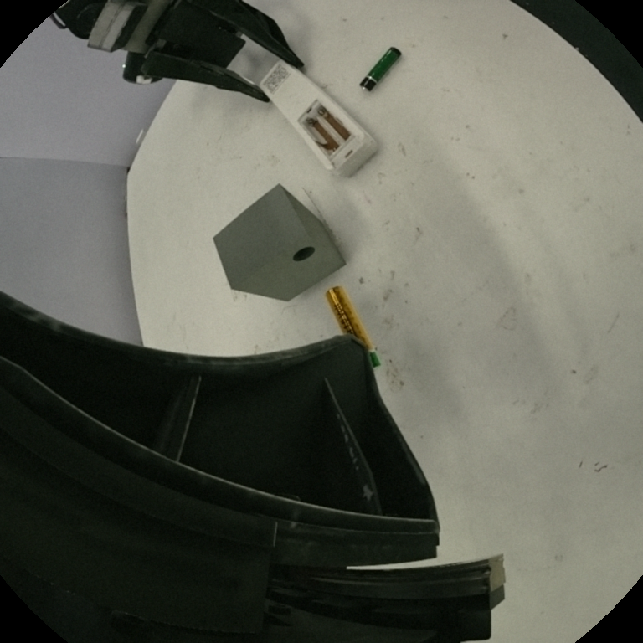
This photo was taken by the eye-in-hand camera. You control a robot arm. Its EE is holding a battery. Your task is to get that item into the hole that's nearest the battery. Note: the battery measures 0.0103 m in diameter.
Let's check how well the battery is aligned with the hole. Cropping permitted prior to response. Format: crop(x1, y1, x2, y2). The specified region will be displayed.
crop(260, 200, 420, 360)
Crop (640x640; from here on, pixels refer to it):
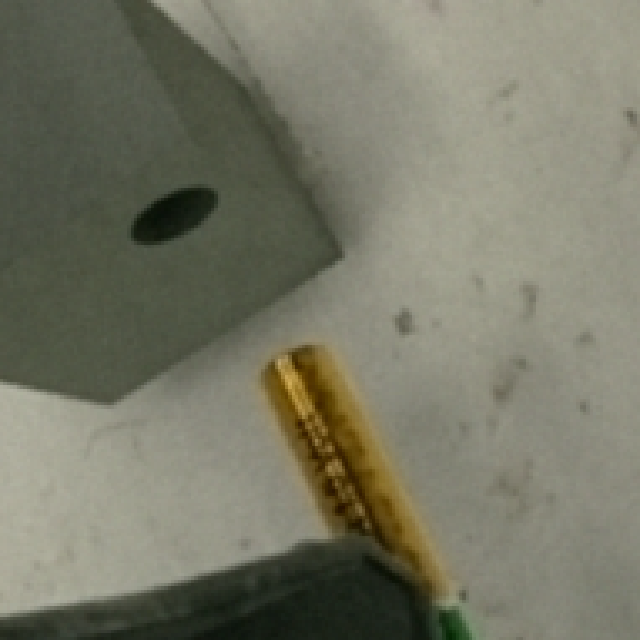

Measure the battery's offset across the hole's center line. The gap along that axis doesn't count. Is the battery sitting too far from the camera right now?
No

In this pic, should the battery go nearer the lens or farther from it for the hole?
Farther

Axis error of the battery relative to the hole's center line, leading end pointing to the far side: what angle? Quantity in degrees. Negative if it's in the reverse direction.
10

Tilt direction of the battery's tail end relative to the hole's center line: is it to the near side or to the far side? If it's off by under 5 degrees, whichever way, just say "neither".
Near side

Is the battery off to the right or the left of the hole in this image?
The right

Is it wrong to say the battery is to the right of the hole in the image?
No
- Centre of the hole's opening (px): (174,216)
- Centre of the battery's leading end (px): (294,367)
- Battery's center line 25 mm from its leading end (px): (379,543)
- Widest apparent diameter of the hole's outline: 97 px
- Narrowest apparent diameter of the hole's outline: 43 px
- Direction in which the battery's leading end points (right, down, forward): [-0.37, -0.85, 0.38]
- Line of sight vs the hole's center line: 63 degrees
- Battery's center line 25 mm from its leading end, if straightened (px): (387,547)
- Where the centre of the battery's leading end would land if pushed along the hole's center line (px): (200,189)
